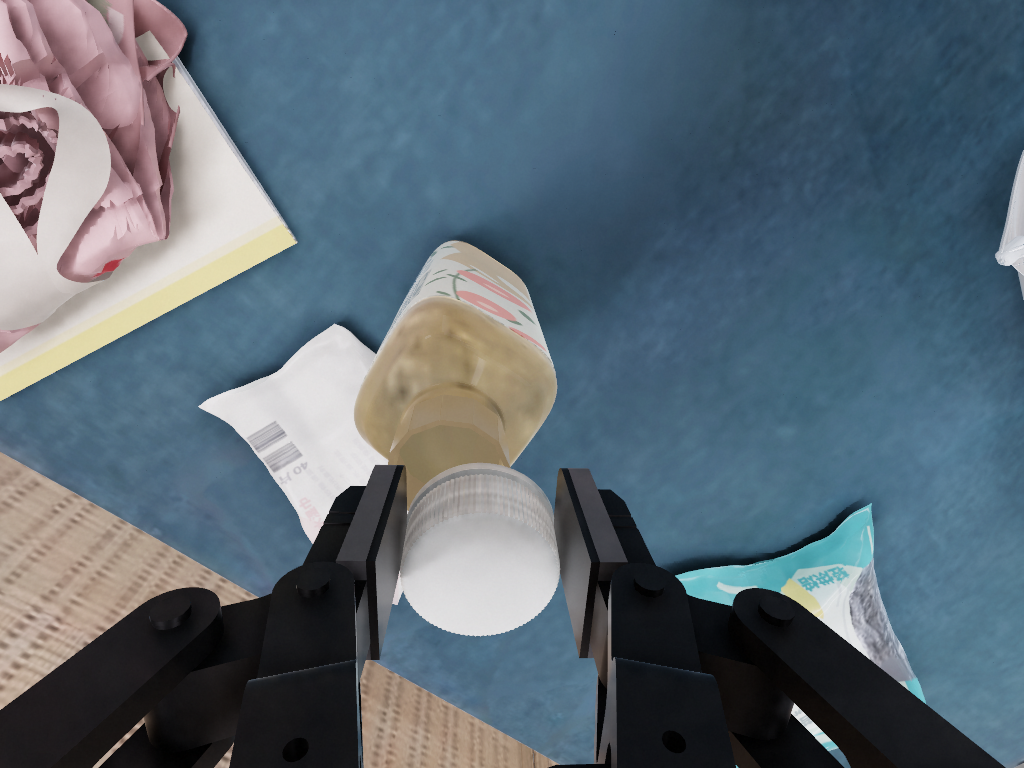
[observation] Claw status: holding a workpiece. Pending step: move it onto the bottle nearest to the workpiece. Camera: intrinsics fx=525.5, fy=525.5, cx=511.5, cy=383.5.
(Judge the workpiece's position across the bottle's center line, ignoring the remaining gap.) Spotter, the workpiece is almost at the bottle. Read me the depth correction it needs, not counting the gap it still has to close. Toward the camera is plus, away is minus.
+10.4 mm
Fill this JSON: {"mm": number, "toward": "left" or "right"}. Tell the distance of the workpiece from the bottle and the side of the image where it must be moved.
{"mm": 8.9, "toward": "left"}
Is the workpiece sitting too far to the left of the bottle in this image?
No
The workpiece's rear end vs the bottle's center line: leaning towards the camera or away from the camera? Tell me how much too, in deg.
towards, 1°
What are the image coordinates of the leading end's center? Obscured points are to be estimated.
(480,526)
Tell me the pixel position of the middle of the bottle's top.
(448,474)
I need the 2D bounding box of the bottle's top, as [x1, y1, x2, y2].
[386, 420, 509, 524]
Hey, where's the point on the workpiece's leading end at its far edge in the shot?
(477,584)
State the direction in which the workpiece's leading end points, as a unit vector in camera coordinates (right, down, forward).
[-0.06, -0.37, 0.93]
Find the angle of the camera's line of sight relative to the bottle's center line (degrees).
33°
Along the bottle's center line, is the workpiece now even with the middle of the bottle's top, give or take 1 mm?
no
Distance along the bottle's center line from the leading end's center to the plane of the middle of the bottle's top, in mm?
7.5 mm
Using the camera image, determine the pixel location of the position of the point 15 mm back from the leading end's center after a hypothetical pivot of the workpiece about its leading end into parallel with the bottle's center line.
(480,568)
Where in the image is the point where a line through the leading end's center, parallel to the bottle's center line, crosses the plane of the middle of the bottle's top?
(480,508)
